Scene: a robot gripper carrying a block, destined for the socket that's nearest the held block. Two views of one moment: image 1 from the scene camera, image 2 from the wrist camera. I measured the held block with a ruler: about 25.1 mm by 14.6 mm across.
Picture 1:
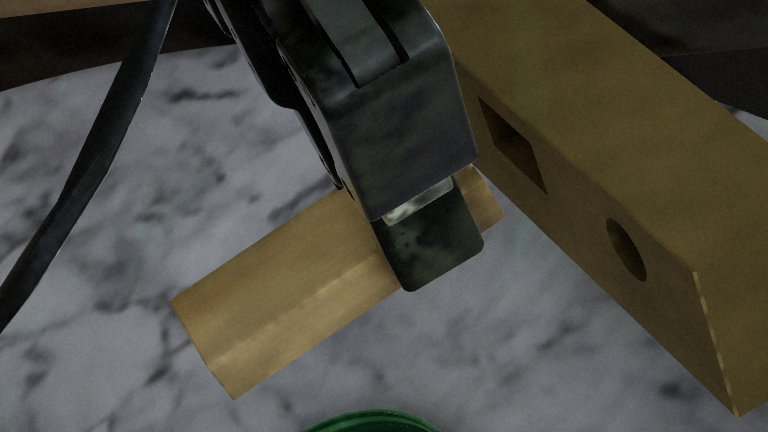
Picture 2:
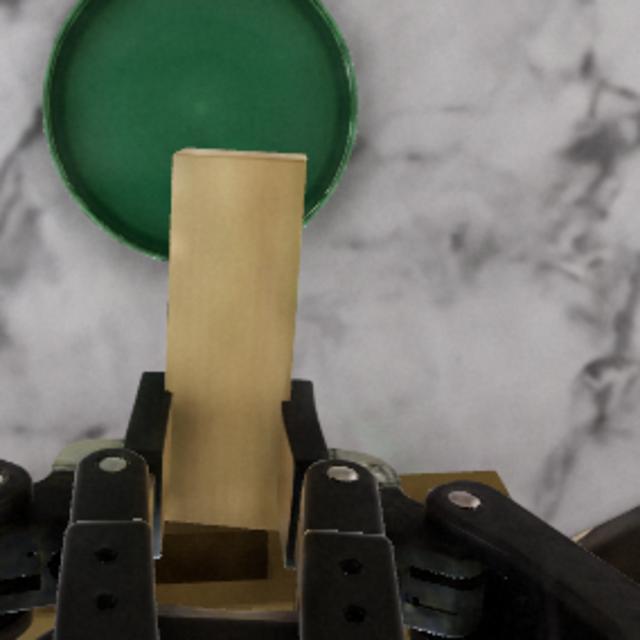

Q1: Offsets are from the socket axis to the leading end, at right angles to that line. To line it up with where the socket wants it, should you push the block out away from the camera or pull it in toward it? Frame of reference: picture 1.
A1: Pull in
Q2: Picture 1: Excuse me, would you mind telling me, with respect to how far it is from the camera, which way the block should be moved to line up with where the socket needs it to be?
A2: Nearer the camera
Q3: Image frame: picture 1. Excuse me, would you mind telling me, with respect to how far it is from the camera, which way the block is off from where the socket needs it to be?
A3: Too far from the camera
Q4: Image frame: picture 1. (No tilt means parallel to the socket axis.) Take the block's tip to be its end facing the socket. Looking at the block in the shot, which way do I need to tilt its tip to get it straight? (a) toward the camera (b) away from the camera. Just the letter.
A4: b
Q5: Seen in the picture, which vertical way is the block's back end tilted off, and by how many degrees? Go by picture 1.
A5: Down, 4.5°
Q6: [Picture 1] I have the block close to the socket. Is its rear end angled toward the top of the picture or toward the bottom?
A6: Bottom
